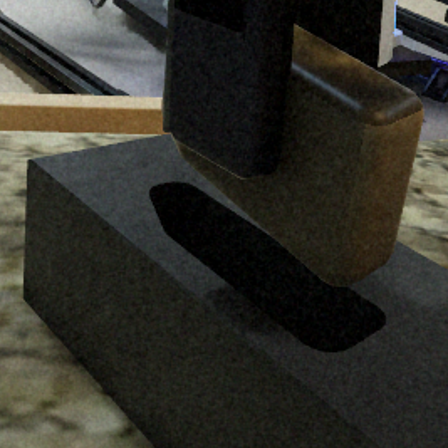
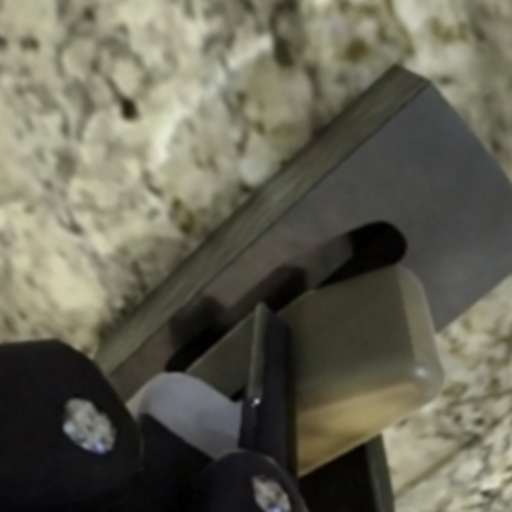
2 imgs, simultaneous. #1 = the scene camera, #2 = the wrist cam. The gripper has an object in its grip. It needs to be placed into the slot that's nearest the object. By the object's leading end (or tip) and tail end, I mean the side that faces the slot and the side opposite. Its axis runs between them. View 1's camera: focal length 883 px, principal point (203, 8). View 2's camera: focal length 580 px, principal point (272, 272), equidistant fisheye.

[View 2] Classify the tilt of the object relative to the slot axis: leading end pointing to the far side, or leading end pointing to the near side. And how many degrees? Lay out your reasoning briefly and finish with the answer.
If it were straight, the object would be seen about 33° from end-on
It's seen about 37° from end-on
Its tail end leans 37 - 33 = 4° to the far side, so its leading end points to the near side
Answer: Near side, 4°

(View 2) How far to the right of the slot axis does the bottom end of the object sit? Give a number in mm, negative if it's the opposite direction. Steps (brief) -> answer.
Leading end at (283, 345), slot at (279, 312)
Gap along the axis ≈ 10.9 mm
Pushed straight in, it lands at (282, 315)
Its miss has a component of 3.0 px right
Scale that way ≈ 5.07 px/mm
Offset = 3.0 / 5.07 = 0.6 mm
Answer: 0.6

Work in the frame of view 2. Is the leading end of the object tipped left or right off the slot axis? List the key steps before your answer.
Leading end at (283, 345)
10 mm back along its center line: (278, 381)
If it were straight, that would be at (284, 378)
The difference has a component of 6.5 px left
At about 5.99 px/mm, that's 6.5 / 5.99 = 1.1 mm
Its tail end leans asin(1.1 / 10) = 6° that way, so its leading end points right
Answer: Right
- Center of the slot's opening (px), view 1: (240, 252)
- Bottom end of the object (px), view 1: (250, 189)
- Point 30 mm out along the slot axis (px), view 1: (256, 77)
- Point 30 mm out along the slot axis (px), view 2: (282, 410)
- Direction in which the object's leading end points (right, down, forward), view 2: [0.10, -0.50, 0.86]
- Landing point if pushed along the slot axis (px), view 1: (244, 251)

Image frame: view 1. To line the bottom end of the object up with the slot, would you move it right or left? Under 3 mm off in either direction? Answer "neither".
neither

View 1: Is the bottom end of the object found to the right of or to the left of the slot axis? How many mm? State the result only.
Right, 0.6 mm
